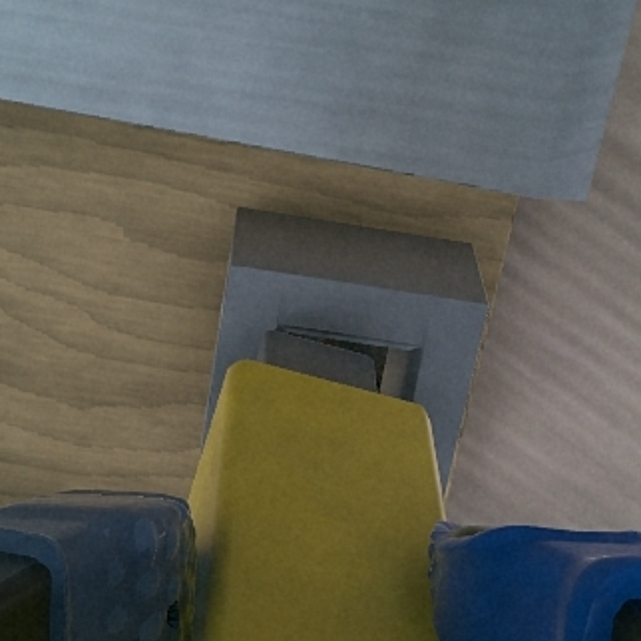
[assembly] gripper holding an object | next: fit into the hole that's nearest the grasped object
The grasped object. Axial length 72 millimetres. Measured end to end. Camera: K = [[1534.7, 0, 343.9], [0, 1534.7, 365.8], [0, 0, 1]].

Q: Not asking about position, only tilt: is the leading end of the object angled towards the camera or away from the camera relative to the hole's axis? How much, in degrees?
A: 0.1° towards

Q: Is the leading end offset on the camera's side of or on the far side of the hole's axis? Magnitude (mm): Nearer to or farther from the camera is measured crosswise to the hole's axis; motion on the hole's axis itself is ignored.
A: 2.9 mm to the camera's side

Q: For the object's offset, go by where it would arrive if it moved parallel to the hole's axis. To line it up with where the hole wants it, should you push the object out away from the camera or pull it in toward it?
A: Push out

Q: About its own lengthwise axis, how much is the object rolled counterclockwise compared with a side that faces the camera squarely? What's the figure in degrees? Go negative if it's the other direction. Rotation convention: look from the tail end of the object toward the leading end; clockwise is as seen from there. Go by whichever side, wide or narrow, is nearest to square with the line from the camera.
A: -16.6

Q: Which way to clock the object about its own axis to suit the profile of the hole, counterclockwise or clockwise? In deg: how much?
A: 7.1° counterclockwise

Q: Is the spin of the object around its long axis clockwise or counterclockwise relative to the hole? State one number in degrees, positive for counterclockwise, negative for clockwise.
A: -7.1
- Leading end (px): x=304, y=380
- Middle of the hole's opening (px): x=338, y=401
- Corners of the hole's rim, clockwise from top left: x=280, y=328, x=419, y=349, x=393, y=469, x=260, y=450
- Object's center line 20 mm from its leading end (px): x=304, y=471
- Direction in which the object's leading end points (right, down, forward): [-0.03, -0.43, 0.90]
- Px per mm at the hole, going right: 9.1

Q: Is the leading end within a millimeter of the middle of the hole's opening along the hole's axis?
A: Yes
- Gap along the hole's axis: 0.6 mm
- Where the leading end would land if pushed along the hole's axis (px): x=304, y=377
